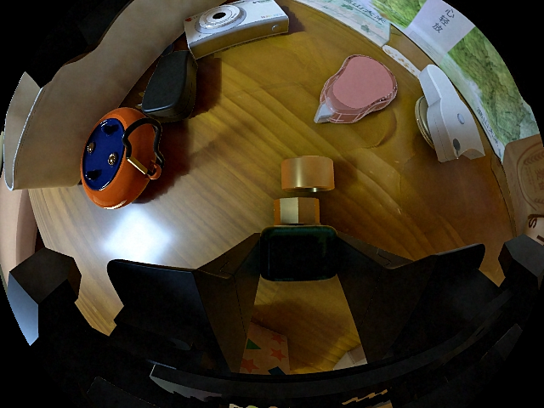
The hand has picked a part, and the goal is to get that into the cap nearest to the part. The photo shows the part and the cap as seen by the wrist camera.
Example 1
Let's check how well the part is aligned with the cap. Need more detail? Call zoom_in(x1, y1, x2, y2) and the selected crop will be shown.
zoom_in(220, 160, 370, 310)
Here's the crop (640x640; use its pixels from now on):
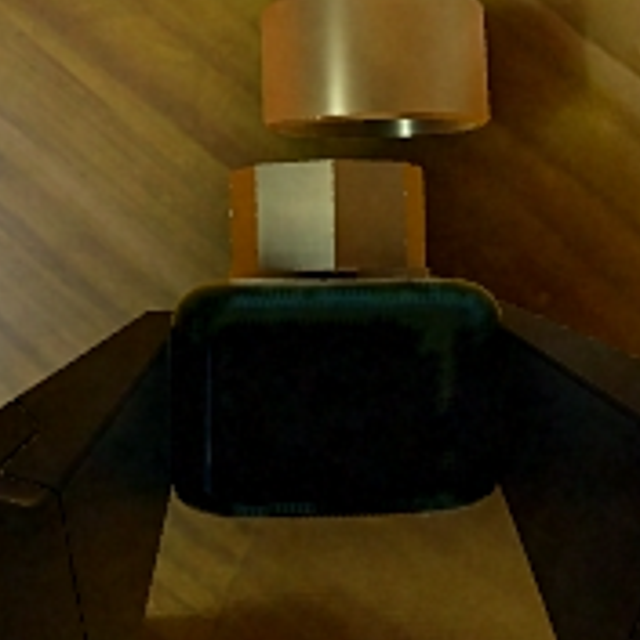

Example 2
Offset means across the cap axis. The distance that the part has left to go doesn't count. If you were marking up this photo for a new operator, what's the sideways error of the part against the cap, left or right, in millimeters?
Left, 6.8 mm

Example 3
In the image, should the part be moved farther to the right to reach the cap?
Yes

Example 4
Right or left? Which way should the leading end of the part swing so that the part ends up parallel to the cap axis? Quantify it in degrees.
0 deg

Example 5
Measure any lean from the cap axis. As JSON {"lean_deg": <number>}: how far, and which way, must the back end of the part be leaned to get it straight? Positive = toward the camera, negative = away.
{"lean_deg": -5}

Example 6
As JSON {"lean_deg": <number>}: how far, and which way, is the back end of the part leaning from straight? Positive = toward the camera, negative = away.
{"lean_deg": 5}

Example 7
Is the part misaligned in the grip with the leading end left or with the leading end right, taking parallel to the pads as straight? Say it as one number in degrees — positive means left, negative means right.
-1

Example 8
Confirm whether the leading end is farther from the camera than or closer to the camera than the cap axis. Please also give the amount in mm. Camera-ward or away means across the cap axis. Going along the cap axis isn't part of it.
Can't tell exactly from this view: probably between 9.0 mm closer and 14.0 mm farther. I'd look again from closer, or from another side.
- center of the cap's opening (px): [376, 128]
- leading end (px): [326, 167]
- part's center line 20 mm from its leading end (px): [328, 318]
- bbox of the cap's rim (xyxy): [276, 119, 475, 136]
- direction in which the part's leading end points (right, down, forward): [0.00, -0.99, 0.10]
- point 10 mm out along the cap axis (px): [378, 202]
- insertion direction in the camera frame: [-0.02, -1.00, 0.02]
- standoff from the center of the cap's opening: 5.2 mm
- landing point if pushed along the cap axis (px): [325, 128]
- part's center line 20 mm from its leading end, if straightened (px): [329, 317]
